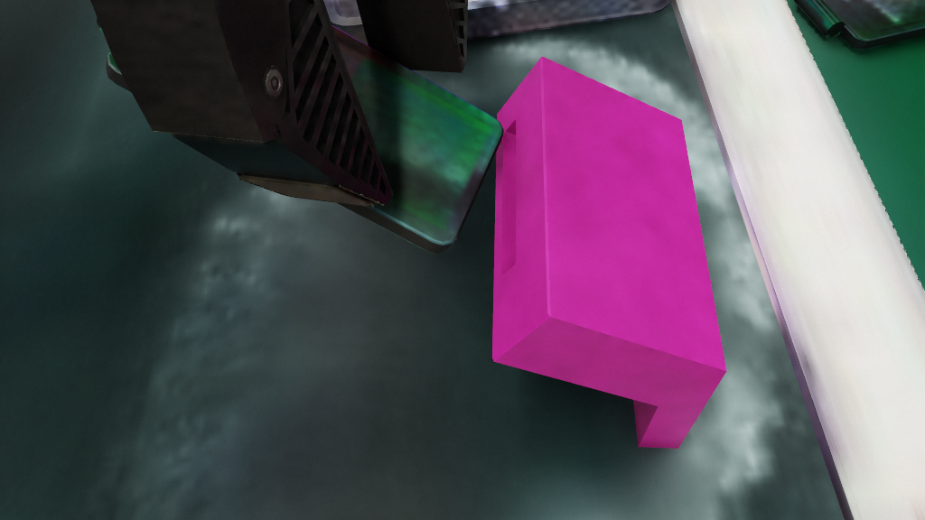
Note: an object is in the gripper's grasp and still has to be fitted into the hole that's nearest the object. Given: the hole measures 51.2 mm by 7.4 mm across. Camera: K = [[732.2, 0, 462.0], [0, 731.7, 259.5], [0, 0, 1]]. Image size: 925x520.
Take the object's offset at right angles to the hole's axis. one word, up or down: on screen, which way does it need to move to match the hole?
up
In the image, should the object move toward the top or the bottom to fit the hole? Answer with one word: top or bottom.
top
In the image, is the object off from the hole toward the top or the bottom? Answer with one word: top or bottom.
bottom
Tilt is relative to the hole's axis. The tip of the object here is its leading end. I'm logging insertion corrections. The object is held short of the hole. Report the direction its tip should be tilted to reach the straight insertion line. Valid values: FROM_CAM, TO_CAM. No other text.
FROM_CAM
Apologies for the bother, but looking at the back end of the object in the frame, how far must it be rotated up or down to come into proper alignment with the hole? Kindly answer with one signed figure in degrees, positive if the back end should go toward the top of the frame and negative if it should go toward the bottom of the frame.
-9°
